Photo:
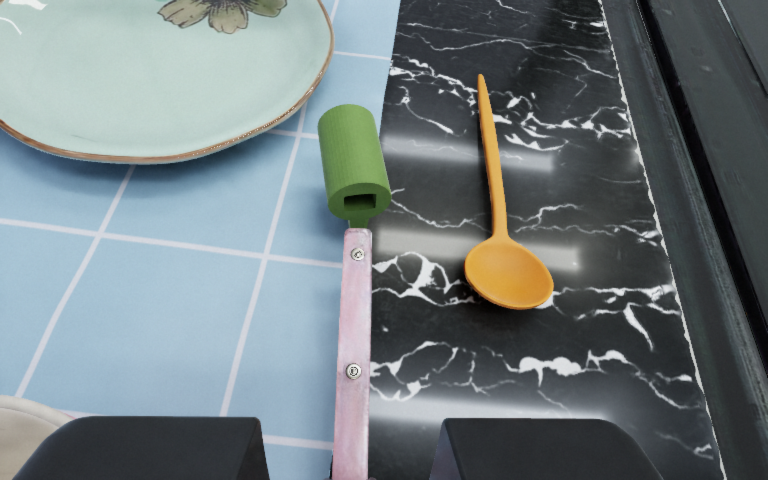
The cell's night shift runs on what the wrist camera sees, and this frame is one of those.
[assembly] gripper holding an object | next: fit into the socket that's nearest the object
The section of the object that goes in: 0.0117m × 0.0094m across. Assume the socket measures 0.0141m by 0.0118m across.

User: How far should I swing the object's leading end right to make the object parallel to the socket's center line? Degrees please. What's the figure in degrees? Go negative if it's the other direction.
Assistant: -10
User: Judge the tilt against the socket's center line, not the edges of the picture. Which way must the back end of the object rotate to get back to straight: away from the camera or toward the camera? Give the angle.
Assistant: Toward the camera, 2°
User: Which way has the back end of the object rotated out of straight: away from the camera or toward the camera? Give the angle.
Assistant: Away from the camera, 2°
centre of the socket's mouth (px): (360, 202)
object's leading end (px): (358, 232)
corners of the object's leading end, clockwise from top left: (345, 226), (371, 227), (370, 237), (345, 236)
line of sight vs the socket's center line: 55°
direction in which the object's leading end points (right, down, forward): [0.00, -0.88, 0.47]
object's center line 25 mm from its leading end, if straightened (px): (367, 286)
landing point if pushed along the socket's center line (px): (353, 203)
